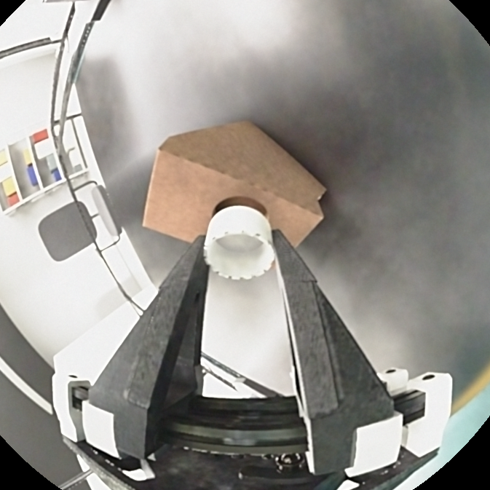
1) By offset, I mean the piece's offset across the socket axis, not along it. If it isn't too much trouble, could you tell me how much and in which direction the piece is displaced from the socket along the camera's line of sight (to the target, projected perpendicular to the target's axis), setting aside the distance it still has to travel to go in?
4 mm toward the camera
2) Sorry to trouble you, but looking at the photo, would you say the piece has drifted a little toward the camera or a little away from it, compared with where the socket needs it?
toward
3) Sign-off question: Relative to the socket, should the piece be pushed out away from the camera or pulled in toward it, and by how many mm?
Out away from the camera, 4 mm
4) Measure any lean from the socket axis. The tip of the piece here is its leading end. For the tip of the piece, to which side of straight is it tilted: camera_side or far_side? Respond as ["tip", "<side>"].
["tip", "far_side"]
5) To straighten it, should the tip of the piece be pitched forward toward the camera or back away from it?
The tip should be pitched forward toward the camera.
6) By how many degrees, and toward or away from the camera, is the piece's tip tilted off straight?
4 degrees, away from the camera.
